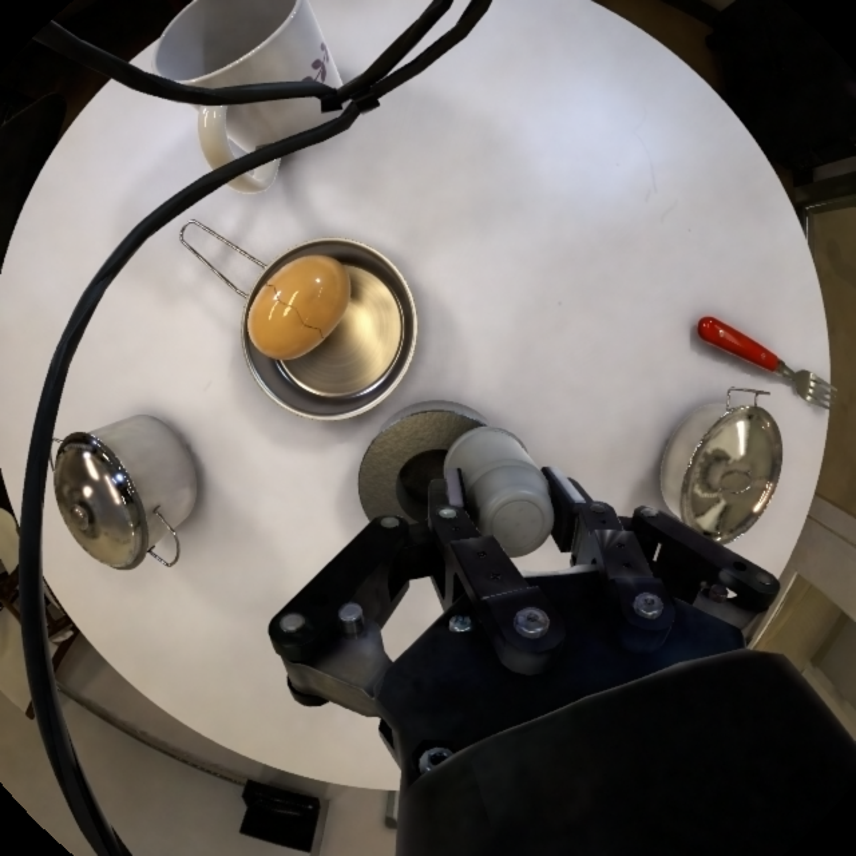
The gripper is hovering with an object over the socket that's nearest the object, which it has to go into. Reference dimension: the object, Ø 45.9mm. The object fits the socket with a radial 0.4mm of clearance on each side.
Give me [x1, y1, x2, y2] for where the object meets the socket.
[310, 380, 600, 670]
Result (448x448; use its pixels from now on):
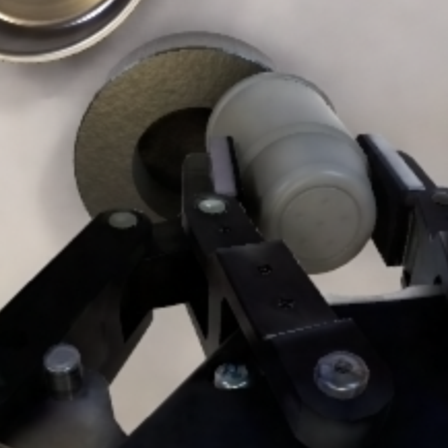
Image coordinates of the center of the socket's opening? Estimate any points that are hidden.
(196, 169)
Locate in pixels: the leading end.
(272, 136)
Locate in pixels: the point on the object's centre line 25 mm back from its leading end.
(285, 160)
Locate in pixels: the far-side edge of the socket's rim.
(208, 225)
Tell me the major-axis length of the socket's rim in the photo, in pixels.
130
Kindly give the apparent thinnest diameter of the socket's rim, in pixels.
119
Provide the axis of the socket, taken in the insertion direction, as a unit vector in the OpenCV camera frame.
[0.02, -0.25, 0.97]
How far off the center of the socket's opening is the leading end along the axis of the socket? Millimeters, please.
5.6 mm
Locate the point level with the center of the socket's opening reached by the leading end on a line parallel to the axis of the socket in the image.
(270, 131)
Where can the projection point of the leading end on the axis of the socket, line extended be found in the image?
(196, 175)
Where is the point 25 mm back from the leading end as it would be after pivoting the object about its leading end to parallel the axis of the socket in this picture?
(283, 165)
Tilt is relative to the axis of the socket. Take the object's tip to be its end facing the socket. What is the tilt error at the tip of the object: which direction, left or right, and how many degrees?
Left, 2°
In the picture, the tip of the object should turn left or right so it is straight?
right
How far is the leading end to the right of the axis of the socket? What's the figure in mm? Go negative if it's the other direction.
28.1
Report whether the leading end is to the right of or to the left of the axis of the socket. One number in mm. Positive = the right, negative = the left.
28.1
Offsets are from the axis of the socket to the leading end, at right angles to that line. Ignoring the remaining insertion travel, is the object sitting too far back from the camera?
No.
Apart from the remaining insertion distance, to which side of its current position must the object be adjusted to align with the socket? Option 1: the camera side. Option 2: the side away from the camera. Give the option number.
2
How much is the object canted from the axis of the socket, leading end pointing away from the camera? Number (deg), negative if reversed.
3
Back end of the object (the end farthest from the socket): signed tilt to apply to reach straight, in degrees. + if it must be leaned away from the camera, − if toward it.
3°
